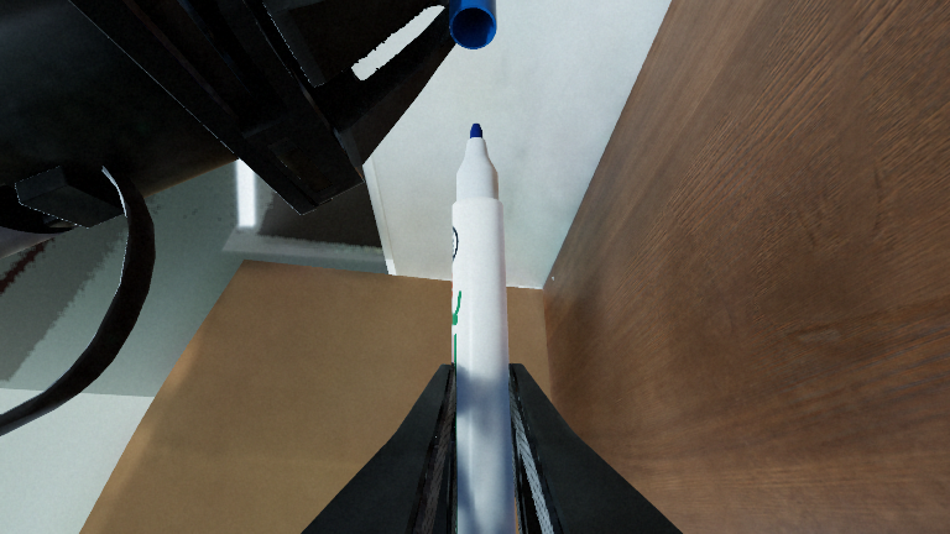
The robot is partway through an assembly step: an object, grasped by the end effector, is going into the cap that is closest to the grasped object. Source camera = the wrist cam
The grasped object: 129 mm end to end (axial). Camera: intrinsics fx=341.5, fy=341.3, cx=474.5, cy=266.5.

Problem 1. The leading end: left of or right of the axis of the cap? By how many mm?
Right, 0.9 mm

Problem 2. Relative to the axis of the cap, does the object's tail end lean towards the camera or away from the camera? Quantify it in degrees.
Away, 6 degrees

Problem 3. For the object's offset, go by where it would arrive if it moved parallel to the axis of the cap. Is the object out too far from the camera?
Yes

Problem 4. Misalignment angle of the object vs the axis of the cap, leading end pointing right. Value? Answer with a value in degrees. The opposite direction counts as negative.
-1

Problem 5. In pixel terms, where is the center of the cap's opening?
(473, 28)

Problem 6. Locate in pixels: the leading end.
(476, 123)

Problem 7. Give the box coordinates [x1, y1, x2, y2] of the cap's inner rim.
[452, 7, 494, 47]

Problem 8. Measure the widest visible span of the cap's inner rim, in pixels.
42 px

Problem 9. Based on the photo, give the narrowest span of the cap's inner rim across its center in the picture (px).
39 px

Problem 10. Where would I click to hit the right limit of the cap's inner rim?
(494, 28)

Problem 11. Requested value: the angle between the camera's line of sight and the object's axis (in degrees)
57 degrees

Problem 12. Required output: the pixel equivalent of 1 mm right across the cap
3.1

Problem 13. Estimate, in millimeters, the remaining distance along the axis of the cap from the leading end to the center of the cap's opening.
30.0 mm

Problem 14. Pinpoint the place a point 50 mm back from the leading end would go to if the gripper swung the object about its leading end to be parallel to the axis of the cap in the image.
(476, 276)

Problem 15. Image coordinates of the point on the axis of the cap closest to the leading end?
(473, 106)

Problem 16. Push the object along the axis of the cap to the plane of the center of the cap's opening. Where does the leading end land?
(475, 48)
